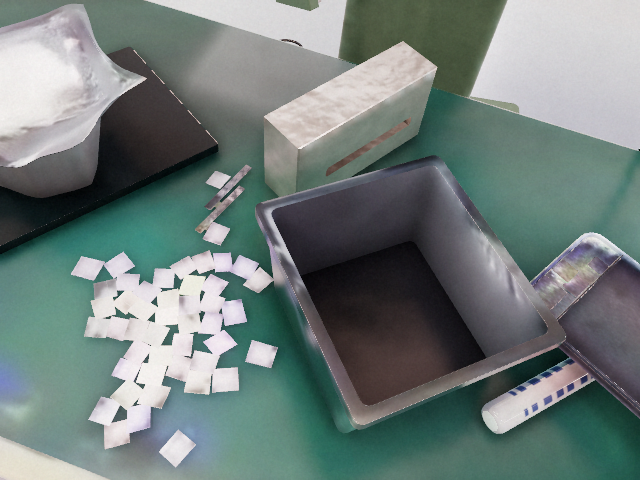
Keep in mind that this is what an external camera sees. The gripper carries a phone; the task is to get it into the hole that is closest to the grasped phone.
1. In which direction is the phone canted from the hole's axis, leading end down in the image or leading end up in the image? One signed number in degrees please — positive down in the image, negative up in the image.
1

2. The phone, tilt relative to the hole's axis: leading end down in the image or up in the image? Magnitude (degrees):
down, 1 degree

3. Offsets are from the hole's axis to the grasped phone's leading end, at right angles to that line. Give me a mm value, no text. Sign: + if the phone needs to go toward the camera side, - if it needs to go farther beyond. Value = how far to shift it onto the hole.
5.0

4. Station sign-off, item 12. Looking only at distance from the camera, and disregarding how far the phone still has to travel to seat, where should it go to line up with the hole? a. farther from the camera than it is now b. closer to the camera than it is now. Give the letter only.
b

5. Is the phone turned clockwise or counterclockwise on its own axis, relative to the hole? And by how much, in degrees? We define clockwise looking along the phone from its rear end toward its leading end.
counterclockwise, 1 degree

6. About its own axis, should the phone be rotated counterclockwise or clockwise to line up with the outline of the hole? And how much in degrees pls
clockwise, 1 degree
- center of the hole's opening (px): (370, 145)
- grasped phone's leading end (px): (550, 263)
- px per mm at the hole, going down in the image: 1.6
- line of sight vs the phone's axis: 84 degrees
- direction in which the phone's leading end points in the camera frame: [-0.66, -0.64, 0.39]
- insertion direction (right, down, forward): [-0.65, -0.66, 0.38]
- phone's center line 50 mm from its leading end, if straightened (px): (625, 326)
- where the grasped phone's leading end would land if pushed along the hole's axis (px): (389, 127)
